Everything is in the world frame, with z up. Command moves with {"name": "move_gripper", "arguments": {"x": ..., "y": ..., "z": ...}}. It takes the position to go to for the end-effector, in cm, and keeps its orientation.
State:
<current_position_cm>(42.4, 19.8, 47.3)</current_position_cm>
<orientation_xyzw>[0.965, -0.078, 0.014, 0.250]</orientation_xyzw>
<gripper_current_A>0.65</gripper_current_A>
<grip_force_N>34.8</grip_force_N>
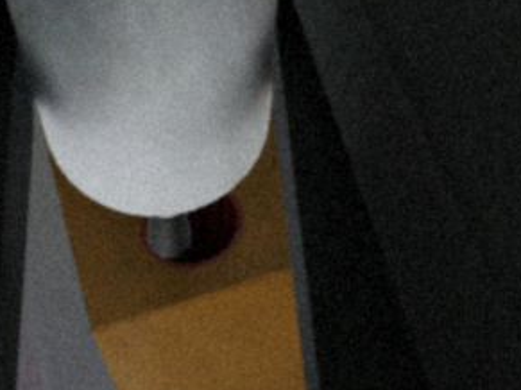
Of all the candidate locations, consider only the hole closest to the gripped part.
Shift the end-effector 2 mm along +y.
{"name": "move_gripper", "arguments": {"x": 42.4, "y": 20.0, "z": 47.3}}
